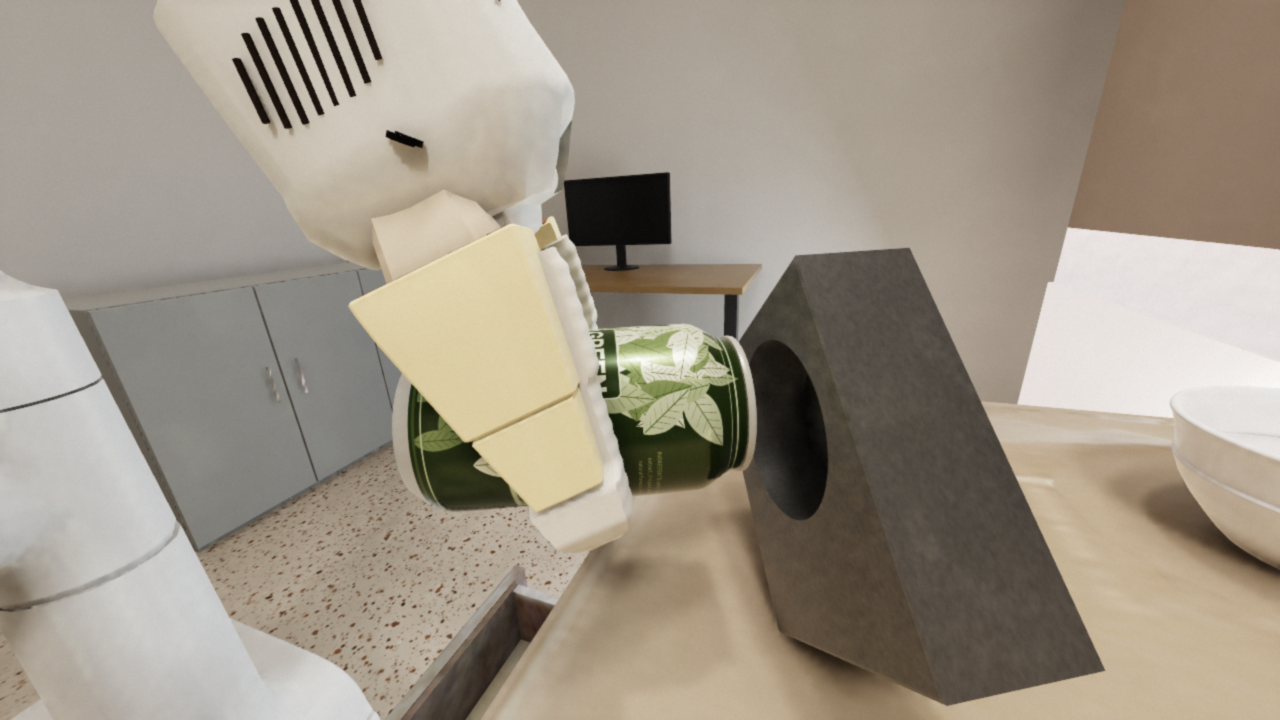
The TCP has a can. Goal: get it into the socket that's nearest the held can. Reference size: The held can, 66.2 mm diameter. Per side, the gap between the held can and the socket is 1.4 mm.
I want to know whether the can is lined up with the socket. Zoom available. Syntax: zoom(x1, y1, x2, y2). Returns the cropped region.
zoom(460, 60, 1050, 650)
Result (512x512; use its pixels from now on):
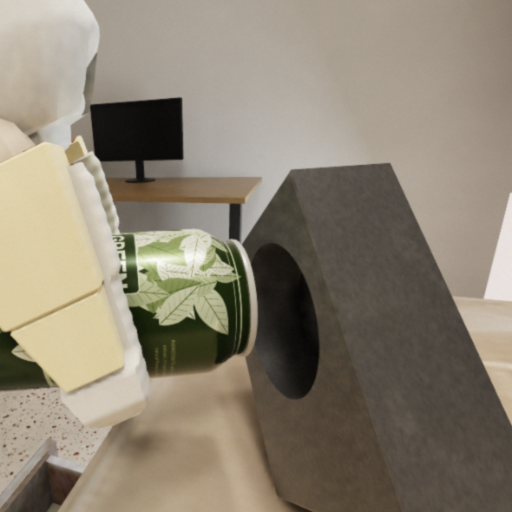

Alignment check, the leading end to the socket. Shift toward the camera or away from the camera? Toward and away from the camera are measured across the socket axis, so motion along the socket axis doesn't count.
toward

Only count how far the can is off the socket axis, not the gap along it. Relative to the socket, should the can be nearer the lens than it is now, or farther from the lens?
Nearer

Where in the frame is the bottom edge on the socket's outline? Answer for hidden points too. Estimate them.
[289, 398]

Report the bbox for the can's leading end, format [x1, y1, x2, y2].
[222, 239, 258, 356]

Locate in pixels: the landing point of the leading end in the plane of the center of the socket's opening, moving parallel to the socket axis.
[265, 293]

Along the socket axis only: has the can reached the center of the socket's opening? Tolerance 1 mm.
no

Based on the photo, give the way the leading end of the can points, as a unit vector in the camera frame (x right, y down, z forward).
[0.99, -0.06, 0.08]

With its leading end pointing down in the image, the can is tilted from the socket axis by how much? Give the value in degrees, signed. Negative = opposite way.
2.2

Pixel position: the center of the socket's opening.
[276, 319]

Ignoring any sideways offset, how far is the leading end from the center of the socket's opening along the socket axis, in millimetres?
13.8 mm

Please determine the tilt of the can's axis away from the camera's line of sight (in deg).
73.7°

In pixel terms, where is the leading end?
[237, 297]

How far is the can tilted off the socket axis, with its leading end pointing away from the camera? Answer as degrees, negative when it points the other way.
-2.6

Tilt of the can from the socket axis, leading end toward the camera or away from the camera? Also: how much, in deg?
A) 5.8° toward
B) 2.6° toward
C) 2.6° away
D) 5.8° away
B

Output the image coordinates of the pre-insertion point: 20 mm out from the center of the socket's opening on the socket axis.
[233, 324]
